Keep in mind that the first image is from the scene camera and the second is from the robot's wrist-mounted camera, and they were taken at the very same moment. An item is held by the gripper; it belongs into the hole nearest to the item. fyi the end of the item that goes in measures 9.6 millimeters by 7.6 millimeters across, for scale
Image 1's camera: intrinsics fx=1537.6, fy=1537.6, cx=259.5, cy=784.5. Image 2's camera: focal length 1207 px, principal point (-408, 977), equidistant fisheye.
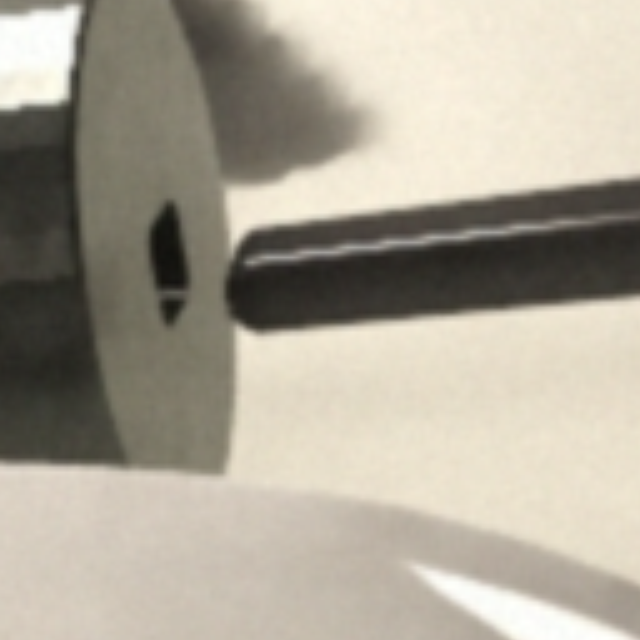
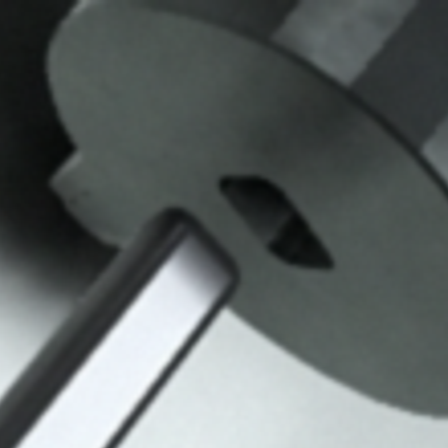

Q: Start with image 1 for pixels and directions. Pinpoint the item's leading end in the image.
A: (229, 283)
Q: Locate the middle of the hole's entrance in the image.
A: (170, 263)
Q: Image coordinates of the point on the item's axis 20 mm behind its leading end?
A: (449, 261)
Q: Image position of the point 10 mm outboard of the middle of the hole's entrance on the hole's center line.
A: (274, 253)
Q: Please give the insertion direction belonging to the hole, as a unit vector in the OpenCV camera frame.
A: [-0.97, 0.01, 0.23]
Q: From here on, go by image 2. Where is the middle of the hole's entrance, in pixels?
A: (275, 222)
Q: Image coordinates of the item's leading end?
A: (206, 235)
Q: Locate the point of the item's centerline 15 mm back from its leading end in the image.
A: (113, 351)
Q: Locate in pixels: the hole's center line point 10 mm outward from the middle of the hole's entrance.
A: (216, 294)
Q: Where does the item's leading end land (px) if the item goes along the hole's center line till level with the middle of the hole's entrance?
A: (243, 190)
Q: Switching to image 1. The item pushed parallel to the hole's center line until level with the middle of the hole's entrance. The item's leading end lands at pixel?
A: (162, 290)
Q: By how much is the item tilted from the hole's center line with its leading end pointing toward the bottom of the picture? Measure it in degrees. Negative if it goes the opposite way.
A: 0
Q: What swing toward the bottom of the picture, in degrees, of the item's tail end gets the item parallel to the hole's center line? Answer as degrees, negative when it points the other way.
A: 0
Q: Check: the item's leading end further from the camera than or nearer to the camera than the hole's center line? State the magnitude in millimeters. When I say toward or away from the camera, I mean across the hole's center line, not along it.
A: 3.4 mm nearer
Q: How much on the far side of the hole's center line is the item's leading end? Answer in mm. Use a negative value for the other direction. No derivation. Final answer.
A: -3.4
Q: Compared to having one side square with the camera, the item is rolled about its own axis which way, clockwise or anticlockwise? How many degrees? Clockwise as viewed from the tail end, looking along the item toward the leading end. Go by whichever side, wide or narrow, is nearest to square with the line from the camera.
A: 26° anticlockwise
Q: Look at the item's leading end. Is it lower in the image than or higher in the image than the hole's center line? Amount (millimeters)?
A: 2.2 mm lower
